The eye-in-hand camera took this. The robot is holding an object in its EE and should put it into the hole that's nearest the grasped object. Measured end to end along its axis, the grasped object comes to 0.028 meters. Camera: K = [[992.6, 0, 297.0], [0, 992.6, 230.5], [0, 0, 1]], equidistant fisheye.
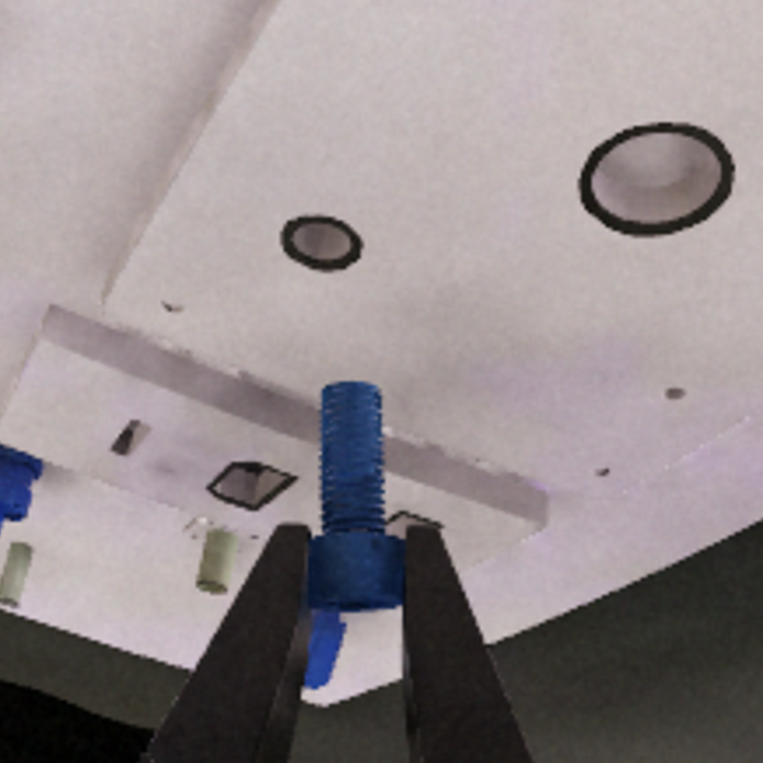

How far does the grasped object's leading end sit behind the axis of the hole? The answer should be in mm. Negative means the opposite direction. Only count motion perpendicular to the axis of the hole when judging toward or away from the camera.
-0.9
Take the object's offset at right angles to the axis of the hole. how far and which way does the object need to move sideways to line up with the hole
7.3 mm left
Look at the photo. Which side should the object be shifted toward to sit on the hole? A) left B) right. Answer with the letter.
A
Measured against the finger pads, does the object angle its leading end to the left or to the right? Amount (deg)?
Left, 3 deg
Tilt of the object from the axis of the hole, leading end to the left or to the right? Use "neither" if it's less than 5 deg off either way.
Left
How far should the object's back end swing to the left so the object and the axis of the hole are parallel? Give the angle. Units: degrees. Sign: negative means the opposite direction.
9
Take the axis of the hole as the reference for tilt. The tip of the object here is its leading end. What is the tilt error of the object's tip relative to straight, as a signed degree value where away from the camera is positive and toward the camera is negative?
-10°
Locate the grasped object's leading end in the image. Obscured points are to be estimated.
[351, 392]
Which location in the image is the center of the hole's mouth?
[321, 244]
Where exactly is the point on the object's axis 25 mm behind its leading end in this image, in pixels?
[354, 580]
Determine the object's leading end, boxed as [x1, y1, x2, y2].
[320, 380, 382, 403]
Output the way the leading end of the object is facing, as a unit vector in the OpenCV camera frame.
[0.00, -0.86, 0.51]
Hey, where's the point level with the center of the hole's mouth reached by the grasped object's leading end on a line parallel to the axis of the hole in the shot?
[371, 247]
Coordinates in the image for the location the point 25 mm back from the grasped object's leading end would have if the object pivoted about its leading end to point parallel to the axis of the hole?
[326, 567]
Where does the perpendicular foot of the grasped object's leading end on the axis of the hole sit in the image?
[296, 387]
